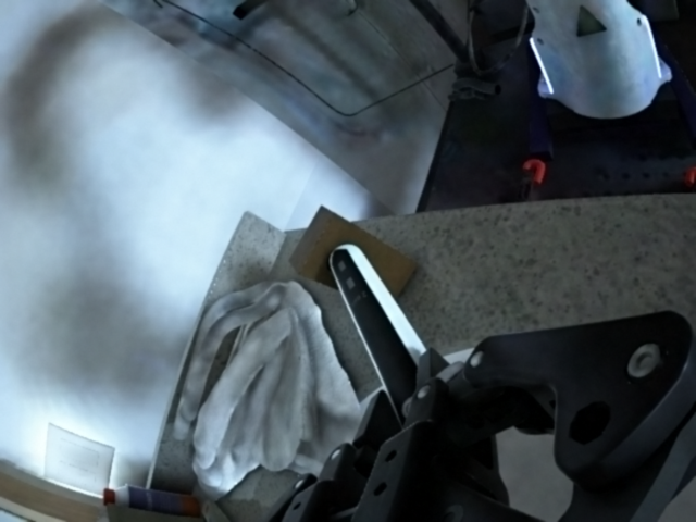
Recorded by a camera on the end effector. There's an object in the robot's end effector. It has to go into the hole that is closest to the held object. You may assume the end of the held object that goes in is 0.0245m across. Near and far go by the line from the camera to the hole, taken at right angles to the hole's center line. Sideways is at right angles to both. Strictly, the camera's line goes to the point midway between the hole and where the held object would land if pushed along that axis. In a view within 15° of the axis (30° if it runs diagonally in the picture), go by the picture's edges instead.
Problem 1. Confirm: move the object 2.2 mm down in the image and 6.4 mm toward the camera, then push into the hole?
No. That move goes the wrong way. Swing the object's rear end 12 degrees up in the image, pivoting on its leading end. Move the object 2.2 mm down in the image and 6.4 mm away from the camera. Then guide it straight in.
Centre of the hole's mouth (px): [344, 260]
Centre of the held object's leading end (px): [345, 257]
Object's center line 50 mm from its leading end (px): [369, 302]
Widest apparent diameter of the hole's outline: 38 px
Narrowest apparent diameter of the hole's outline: 31 px
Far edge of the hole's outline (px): [355, 271]
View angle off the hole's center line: 35 degrees
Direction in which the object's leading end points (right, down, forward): [-0.28, -0.52, 0.81]
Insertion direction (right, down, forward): [-0.44, -0.39, 0.81]
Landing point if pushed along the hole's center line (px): [341, 253]
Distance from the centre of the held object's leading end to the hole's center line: 6.8 mm
